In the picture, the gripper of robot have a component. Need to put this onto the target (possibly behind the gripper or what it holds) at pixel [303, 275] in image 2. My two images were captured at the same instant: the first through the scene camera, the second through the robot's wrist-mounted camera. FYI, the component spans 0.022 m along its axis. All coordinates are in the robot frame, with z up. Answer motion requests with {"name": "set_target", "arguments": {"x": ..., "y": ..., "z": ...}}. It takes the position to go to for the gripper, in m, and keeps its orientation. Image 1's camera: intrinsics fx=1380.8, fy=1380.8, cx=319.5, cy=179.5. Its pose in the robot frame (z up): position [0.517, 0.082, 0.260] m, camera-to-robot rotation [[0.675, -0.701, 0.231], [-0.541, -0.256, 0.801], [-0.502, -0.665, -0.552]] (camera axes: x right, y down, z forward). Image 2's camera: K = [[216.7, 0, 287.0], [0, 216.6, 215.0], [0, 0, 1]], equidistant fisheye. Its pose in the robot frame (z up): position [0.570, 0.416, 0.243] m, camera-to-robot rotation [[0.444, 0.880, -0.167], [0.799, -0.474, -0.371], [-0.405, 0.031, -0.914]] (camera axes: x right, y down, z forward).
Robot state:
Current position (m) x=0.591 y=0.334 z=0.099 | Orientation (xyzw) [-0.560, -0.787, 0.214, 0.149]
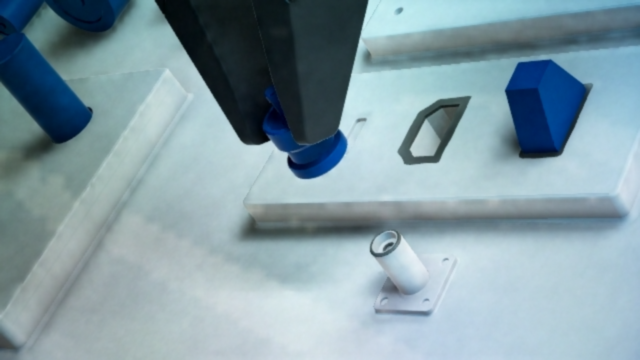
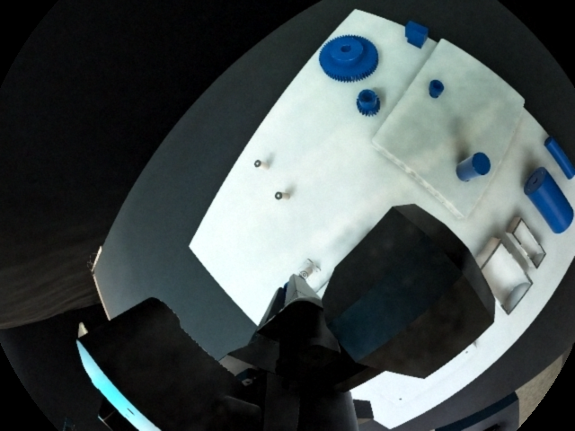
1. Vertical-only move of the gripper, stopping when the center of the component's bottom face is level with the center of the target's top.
{"name": "set_target", "arguments": {"x": 0.591, "y": 0.334, "z": 0.073}}
